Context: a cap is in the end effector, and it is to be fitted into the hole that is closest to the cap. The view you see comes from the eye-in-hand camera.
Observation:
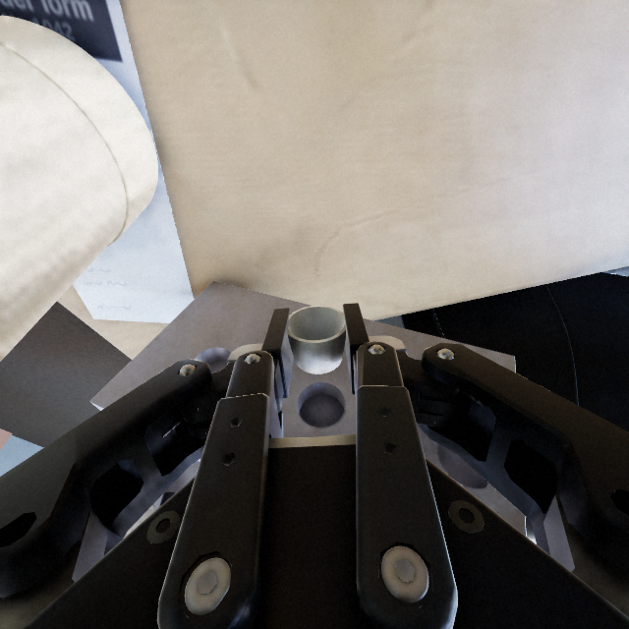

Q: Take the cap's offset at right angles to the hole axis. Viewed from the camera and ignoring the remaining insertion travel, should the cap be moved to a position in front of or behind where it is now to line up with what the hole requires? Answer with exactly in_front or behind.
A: in_front

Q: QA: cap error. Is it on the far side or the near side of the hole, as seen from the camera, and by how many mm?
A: Far side, 6 mm

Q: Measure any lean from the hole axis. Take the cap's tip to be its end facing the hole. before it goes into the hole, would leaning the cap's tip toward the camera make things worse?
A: yes

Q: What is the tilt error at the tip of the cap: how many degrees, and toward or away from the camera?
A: 11° toward the camera
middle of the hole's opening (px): (321, 403)
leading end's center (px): (318, 358)
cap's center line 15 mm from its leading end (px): (316, 332)
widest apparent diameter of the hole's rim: 49 px
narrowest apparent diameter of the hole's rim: 45 px
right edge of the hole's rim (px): (345, 401)
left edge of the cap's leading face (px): (294, 359)
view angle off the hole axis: 28°
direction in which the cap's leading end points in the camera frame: [0.06, 0.82, 0.56]
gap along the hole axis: 32 mm
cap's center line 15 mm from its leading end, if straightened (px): (317, 336)
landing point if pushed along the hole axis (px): (321, 393)
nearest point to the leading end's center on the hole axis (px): (318, 368)
